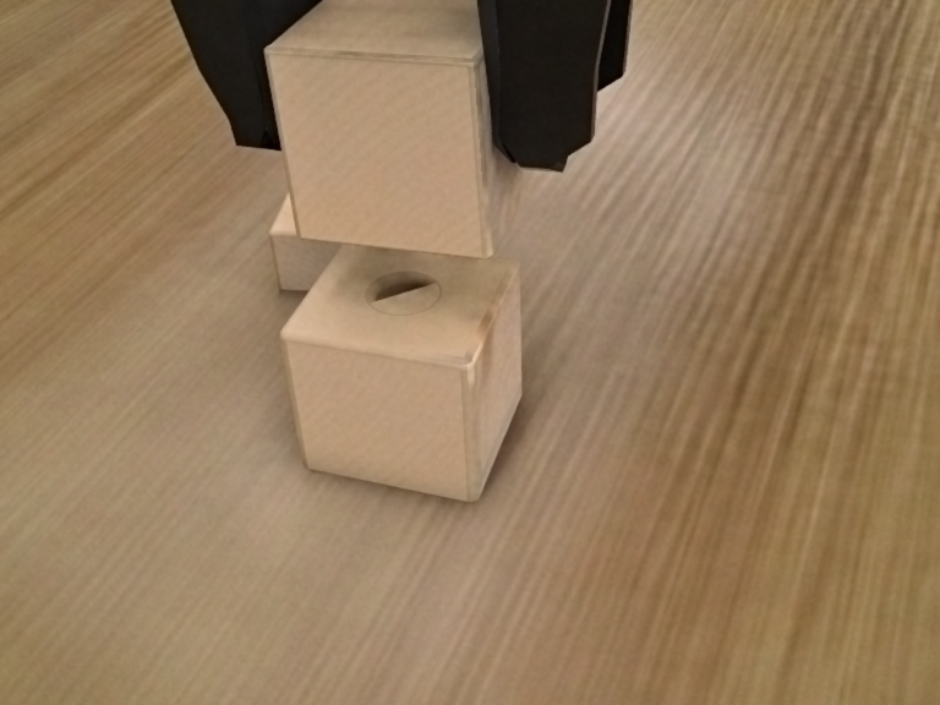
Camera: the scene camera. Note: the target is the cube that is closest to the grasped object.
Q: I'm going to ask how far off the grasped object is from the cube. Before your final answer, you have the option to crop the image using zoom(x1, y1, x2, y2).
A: zoom(110, 0, 620, 510)
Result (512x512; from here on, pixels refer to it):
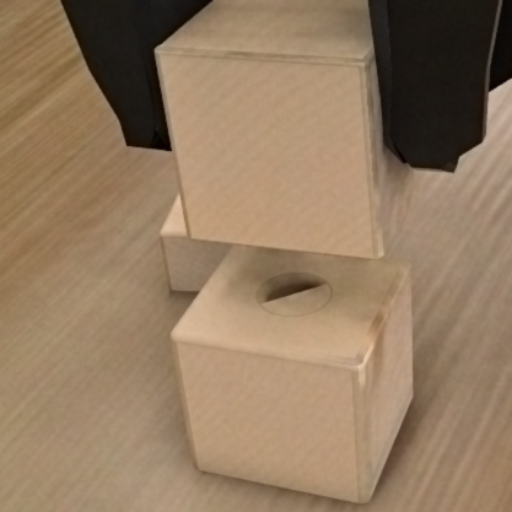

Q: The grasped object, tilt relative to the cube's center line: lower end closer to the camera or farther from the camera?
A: closer

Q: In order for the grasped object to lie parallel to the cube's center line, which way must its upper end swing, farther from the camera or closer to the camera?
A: closer

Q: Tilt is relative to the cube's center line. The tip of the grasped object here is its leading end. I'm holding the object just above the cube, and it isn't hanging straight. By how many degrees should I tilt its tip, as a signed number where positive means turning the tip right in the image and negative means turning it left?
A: -2°

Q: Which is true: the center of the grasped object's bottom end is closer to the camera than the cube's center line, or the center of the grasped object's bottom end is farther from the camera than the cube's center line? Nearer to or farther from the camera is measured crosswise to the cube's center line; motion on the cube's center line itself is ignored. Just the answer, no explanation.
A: farther

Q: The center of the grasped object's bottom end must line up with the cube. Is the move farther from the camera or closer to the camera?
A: closer

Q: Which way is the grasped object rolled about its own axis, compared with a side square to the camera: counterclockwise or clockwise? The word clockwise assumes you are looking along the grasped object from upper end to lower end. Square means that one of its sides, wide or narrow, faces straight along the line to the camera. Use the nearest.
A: clockwise

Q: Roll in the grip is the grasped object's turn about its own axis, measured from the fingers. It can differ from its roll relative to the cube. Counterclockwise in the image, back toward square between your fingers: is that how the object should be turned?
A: Yes

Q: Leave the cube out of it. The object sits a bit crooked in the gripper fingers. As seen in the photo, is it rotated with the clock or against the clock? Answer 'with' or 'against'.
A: with

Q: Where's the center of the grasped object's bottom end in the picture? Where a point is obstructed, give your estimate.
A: (316, 202)

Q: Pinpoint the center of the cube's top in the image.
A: (294, 293)

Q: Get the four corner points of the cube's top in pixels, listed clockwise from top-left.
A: (238, 232), (415, 256), (360, 366), (164, 333)

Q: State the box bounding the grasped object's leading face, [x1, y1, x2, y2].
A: [183, 152, 439, 263]

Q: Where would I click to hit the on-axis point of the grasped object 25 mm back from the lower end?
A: (299, 46)

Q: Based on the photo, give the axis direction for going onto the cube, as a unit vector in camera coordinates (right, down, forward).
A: [0.04, 0.79, 0.62]

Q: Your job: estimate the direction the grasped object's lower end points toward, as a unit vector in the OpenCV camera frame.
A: [0.08, 0.81, 0.58]

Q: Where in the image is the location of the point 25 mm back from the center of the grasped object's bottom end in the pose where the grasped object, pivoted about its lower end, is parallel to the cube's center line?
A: (305, 49)

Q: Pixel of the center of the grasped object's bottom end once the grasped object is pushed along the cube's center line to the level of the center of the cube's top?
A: (322, 277)
